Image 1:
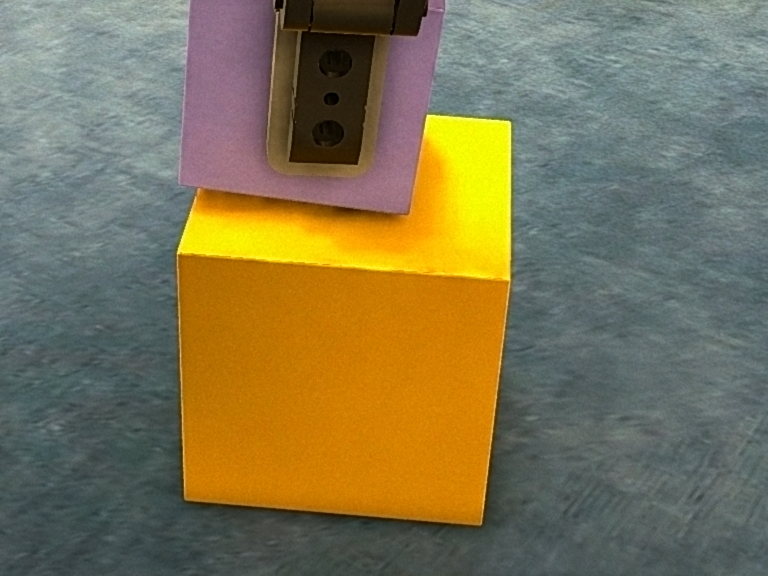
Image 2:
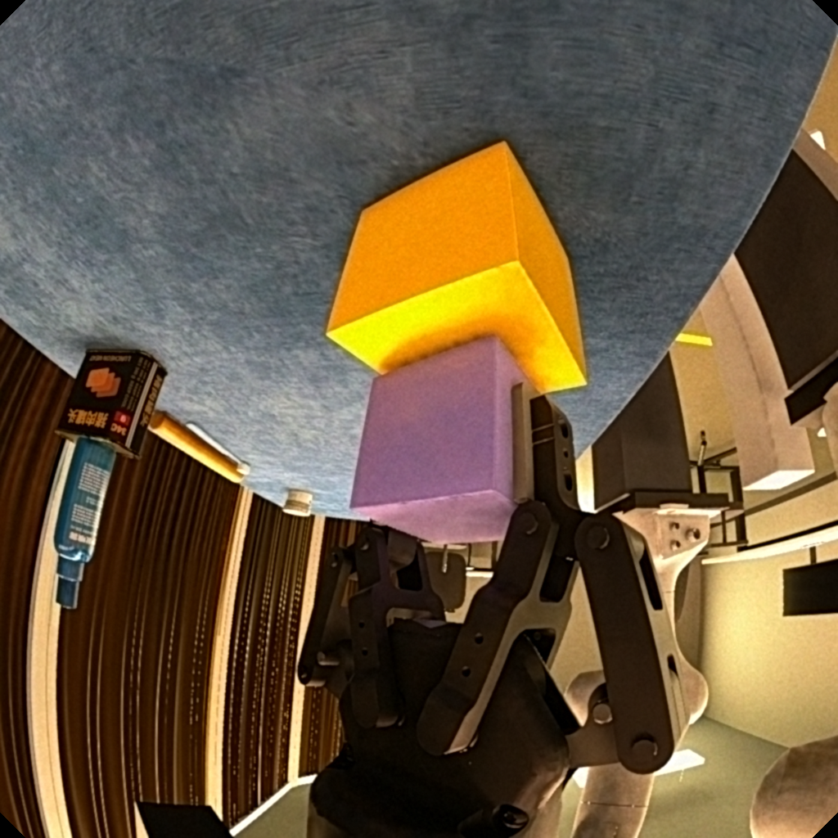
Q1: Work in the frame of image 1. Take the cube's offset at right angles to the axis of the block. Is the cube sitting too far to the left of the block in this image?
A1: Yes
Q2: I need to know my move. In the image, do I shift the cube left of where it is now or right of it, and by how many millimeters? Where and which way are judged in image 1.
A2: Right of it, 12.5 mm
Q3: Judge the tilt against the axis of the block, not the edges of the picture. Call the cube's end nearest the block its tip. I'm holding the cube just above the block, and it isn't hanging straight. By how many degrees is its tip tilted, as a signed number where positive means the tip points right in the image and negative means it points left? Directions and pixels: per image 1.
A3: -5°
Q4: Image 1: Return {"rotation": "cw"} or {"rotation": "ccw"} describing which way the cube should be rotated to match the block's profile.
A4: {"rotation": "cw"}
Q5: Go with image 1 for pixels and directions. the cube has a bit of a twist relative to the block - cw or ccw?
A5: ccw
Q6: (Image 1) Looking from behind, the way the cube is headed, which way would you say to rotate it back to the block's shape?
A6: Clockwise.
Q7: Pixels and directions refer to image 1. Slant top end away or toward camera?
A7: away
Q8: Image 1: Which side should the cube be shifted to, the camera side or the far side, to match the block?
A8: The camera side, 7.9 mm.
